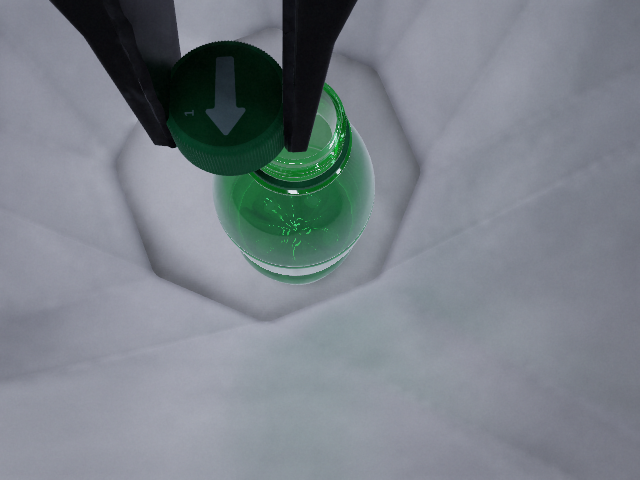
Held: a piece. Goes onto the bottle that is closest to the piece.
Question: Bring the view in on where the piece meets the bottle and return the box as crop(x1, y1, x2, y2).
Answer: crop(110, 0, 480, 370)
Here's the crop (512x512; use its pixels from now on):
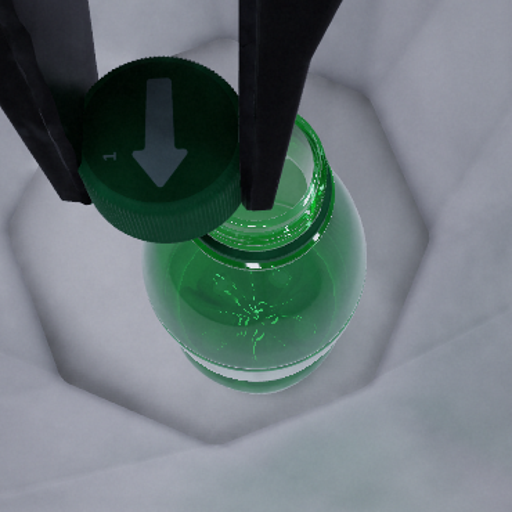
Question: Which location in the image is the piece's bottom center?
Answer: (168, 166)
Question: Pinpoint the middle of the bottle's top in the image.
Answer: (254, 163)
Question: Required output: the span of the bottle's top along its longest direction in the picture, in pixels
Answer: 135 px
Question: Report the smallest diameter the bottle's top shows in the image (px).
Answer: 127 px
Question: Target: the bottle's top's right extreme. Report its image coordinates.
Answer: (321, 154)
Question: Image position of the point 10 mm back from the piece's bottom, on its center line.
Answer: (161, 138)
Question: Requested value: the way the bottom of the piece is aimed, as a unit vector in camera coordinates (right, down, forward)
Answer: [-0.02, 0.27, 0.96]
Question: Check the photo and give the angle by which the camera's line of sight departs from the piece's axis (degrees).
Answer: 28°
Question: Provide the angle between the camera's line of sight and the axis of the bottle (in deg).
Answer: 21°
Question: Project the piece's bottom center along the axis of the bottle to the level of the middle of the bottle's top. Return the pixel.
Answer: (170, 173)
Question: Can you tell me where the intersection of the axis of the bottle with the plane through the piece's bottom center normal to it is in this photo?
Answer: (254, 155)
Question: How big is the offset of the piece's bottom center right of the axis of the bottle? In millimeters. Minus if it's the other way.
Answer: -16
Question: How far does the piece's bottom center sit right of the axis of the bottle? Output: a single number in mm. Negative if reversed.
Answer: -16
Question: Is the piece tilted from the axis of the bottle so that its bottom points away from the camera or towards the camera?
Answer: Towards
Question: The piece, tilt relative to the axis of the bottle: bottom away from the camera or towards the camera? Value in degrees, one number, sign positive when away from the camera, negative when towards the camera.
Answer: -6
